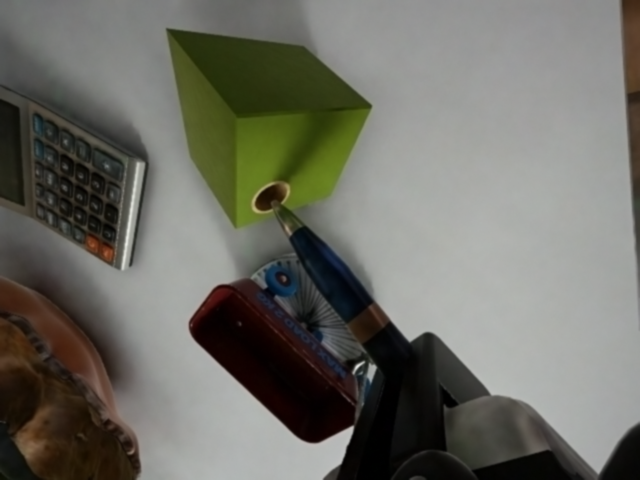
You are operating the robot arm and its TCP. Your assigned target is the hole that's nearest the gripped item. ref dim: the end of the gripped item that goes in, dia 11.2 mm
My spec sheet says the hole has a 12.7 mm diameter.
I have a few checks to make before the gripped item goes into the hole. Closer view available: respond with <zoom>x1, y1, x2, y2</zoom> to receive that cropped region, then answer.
<zoom>220, 140, 360, 280</zoom>
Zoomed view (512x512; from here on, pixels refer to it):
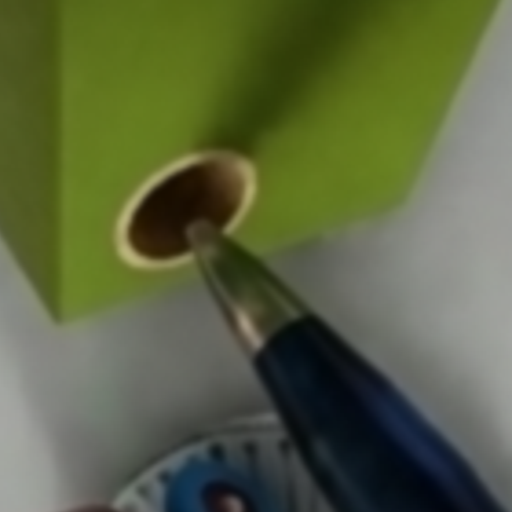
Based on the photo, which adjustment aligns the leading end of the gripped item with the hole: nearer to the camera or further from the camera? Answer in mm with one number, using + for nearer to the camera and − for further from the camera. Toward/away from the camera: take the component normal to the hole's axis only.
-1.6
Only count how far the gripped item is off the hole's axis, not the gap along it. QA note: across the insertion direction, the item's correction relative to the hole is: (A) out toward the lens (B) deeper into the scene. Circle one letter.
B
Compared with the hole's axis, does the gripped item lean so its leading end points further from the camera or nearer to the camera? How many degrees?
0 degrees
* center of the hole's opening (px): (188, 212)
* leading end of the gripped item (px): (196, 228)
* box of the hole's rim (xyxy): [127, 161, 245, 259]
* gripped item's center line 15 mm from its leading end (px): (288, 345)
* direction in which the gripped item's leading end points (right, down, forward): [-0.60, -0.73, 0.32]
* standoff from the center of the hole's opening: 3.0 mm
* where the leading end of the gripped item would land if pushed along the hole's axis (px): (180, 206)
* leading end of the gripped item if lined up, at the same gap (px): (204, 234)
